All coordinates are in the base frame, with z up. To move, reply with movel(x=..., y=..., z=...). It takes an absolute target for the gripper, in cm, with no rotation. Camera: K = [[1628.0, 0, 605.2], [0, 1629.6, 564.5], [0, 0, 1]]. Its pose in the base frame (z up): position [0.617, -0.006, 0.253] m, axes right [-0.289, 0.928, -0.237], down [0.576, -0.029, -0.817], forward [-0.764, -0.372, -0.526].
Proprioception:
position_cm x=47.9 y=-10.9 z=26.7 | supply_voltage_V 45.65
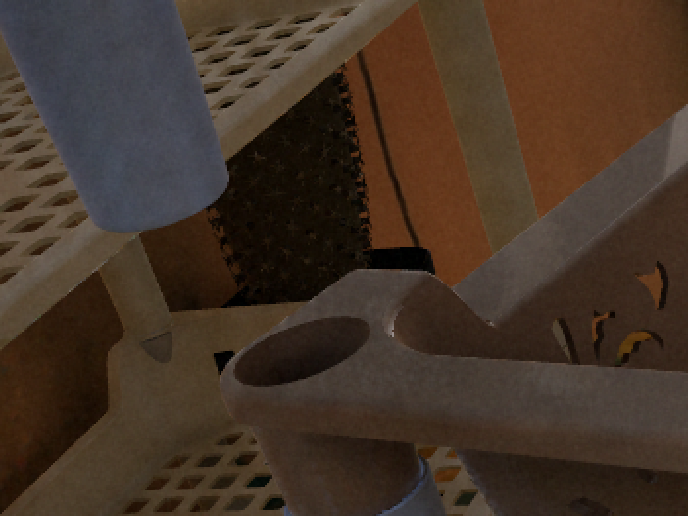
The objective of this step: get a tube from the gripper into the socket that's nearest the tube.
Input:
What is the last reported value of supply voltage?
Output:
45.65 V
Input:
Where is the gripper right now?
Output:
x=47.9 y=-10.9 z=26.7
